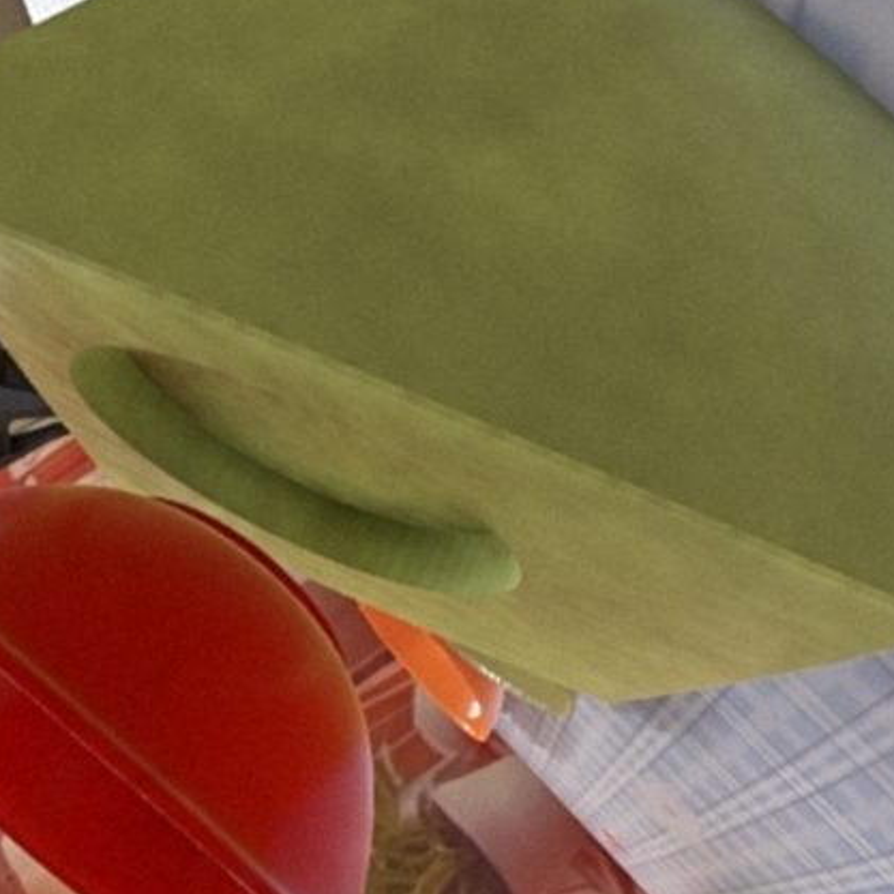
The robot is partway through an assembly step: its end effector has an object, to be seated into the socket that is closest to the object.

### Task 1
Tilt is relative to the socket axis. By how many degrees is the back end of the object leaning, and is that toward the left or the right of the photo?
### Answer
13°, toward the left.
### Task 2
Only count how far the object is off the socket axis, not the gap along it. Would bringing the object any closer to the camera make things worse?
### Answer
No
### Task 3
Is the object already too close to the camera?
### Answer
No
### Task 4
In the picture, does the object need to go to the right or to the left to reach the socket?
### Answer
It needs to go to the right.
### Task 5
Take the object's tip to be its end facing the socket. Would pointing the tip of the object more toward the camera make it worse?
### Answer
No
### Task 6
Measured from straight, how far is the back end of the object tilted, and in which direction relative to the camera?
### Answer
25°, toward the camera
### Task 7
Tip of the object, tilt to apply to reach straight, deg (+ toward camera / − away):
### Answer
25°
